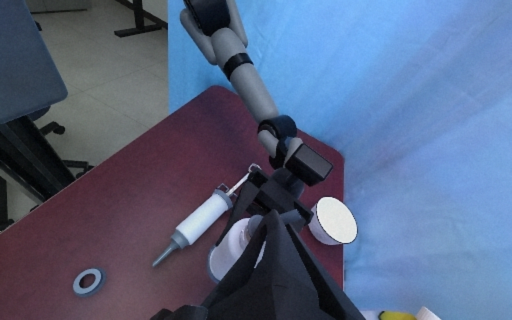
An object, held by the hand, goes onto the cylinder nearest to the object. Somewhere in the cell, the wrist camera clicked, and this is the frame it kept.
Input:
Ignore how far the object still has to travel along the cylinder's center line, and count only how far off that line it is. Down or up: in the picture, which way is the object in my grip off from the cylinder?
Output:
up
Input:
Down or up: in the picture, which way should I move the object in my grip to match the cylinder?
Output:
down
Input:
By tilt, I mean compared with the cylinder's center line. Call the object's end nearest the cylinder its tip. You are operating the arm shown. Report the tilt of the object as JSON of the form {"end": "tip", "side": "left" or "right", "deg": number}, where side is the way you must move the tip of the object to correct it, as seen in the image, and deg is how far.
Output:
{"end": "tip", "side": "right", "deg": 14}
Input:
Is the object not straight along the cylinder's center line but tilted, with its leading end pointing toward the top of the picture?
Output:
Yes
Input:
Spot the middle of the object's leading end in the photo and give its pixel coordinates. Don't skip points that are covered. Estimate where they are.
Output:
(258, 228)
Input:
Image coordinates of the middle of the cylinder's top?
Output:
(256, 235)
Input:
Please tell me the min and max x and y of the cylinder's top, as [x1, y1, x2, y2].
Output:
[242, 221, 269, 251]
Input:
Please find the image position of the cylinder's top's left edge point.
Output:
(242, 234)
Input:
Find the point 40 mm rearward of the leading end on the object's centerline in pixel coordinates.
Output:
(291, 216)
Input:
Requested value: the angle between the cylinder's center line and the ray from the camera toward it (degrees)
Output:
26°
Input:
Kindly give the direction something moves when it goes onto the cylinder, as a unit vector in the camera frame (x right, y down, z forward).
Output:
[-0.35, 0.59, 0.73]
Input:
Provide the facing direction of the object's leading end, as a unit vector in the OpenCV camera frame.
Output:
[-0.56, 0.47, 0.68]
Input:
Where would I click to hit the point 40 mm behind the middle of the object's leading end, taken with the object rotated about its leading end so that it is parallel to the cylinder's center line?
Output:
(279, 210)
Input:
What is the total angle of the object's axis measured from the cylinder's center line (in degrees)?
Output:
14°
